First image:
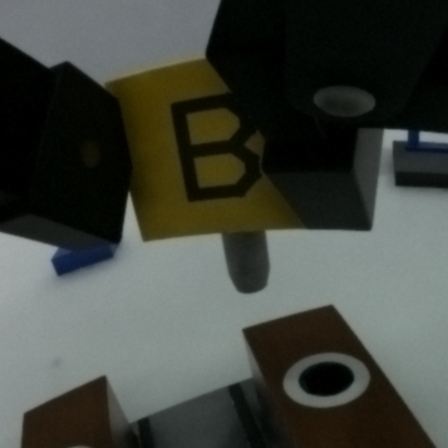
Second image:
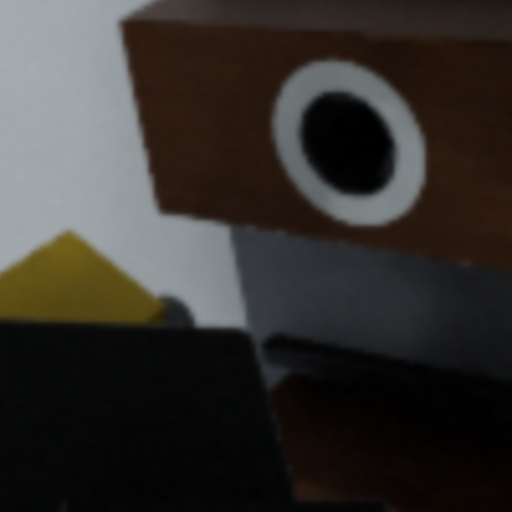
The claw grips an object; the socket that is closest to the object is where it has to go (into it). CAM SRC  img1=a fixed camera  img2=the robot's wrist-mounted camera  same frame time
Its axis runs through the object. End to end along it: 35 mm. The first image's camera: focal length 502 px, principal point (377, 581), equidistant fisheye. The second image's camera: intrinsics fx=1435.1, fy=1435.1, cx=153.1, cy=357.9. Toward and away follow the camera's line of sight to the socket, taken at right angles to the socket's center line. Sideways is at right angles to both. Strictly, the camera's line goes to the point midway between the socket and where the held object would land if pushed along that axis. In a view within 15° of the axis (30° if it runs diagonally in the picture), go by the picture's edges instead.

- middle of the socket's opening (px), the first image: (326, 378)
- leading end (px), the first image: (252, 287)
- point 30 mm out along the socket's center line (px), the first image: (311, 205)
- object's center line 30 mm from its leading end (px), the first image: (223, 90)
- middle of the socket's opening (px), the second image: (347, 144)
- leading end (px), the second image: (176, 319)
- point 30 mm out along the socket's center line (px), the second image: (104, 325)
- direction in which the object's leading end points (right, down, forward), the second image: [0.63, -0.47, 0.62]
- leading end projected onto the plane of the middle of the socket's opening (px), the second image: (295, 226)
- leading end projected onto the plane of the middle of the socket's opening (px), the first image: (268, 371)
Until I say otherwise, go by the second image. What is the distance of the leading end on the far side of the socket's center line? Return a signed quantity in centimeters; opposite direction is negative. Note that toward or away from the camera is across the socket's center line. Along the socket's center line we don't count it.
0.99
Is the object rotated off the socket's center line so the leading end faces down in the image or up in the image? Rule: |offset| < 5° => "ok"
ok
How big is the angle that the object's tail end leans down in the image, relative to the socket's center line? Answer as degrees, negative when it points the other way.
-1
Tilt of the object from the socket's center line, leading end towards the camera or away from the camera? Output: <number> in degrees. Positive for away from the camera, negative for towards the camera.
0
